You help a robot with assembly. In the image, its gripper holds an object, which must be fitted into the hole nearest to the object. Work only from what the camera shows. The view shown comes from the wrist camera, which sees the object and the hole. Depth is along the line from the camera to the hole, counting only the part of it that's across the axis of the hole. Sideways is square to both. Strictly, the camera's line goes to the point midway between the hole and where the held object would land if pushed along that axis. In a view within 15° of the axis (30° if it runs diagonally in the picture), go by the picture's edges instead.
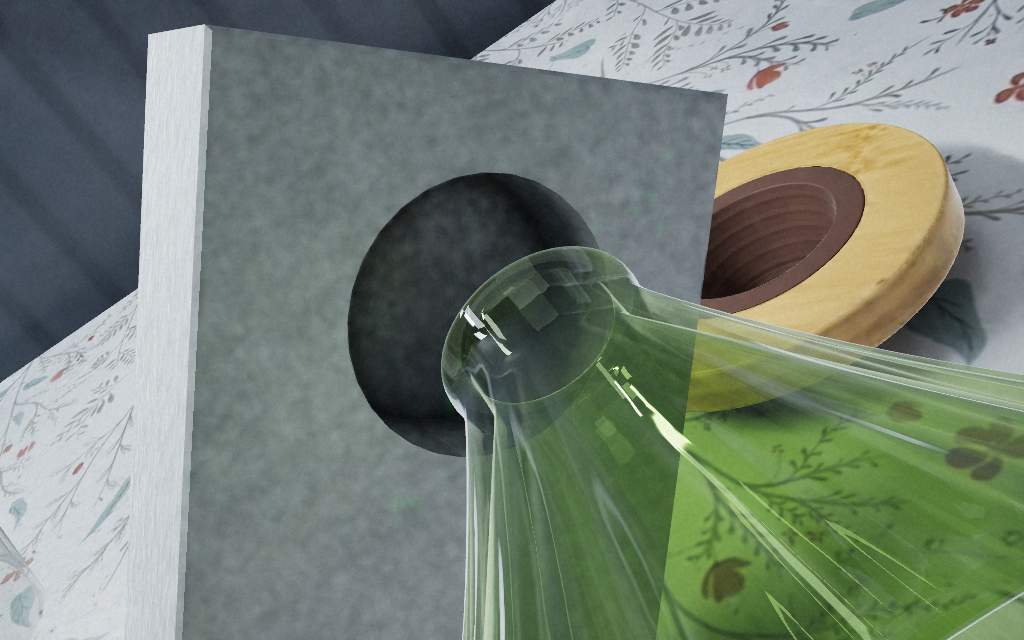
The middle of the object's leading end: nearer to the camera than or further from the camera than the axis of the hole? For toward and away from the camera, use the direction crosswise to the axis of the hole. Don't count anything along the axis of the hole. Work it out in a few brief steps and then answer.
Leading end at (539, 335), hole at (486, 318)
Gap along the axis ≈ 5.6 mm
Pushed straight in, it lands at (520, 327)
Its miss has a component of 35.2 px further from the camera
Scale that way ≈ 6.15 px/mm
Offset = 35.2 / 6.15 = 5.7 mm
Answer: Further
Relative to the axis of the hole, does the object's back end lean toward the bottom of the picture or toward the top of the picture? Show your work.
Leading end at (539, 335)
50 mm back along its center line: (746, 609)
If it were straight, that would be at (784, 444)
The difference has a component of 172.4 px toward the bottom of the picture
At about 9.85 px/mm, that's 172.4 / 9.85 = 17.5 mm
Its back end leans asin(17.5 / 50) = 20° that way, so its leading end points toward the top of the picture
Answer: Down
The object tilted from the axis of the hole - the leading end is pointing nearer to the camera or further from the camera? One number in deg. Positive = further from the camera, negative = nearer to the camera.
-11
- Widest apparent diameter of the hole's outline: 289 px
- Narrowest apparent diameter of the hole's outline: 253 px
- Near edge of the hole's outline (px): (361, 262)
